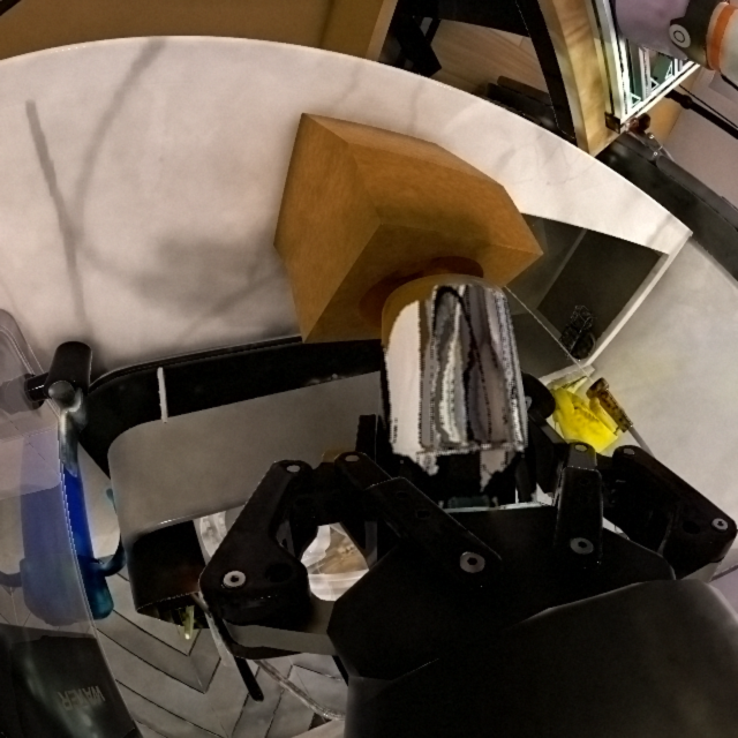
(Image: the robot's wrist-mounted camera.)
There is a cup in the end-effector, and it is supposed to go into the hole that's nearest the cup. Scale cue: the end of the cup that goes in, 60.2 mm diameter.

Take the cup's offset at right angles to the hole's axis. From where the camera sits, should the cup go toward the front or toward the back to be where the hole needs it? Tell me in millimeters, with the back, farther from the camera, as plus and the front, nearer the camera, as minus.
+6 mm

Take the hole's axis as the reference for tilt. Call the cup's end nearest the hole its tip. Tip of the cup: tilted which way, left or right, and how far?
15.4° to the right

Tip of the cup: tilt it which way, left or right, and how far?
15.4° to the left

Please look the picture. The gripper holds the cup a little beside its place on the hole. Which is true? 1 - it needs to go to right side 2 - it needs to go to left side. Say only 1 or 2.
2

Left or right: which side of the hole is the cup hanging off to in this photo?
right

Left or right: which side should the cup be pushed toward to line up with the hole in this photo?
left
